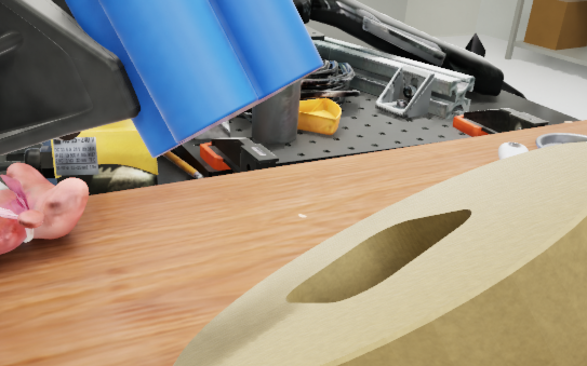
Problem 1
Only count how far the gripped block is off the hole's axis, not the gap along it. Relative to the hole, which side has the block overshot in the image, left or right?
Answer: Left
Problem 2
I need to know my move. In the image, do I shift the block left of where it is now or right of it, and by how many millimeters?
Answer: Right of it, 11.3 mm
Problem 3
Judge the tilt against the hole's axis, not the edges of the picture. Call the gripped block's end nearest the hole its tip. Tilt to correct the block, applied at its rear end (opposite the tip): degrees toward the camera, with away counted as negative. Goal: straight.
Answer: -2°
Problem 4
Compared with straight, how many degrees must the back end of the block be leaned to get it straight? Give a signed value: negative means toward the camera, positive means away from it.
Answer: +2°
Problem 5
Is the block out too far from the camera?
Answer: Yes
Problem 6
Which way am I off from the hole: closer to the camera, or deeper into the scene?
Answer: Deeper into the scene.
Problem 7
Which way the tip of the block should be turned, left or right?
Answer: It should be turned to the right.
